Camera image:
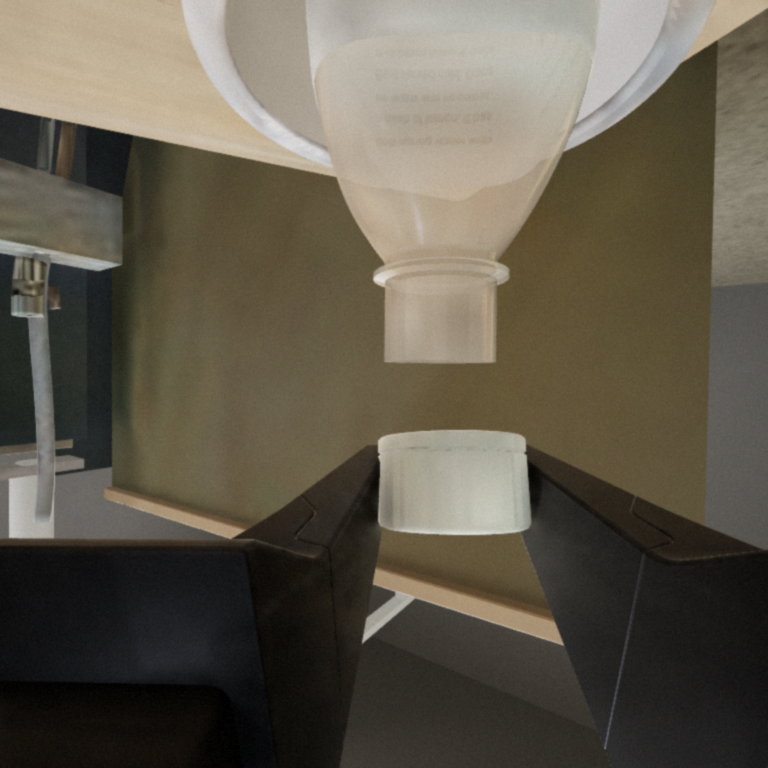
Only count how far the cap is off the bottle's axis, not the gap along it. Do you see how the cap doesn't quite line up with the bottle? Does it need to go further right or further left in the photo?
It needs to go further left.
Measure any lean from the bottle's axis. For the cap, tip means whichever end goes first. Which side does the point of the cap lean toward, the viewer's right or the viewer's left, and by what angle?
The viewer's left, 2.5°
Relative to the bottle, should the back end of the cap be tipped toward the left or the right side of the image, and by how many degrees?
Toward the left side, 2.5 degrees
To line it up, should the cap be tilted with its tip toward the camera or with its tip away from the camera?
Tilt it 14.2° with its tip toward the camera.
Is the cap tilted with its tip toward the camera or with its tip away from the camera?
It's tilted 14.2° with its tip away from the camera.
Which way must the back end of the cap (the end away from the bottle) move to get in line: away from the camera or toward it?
Away from the camera
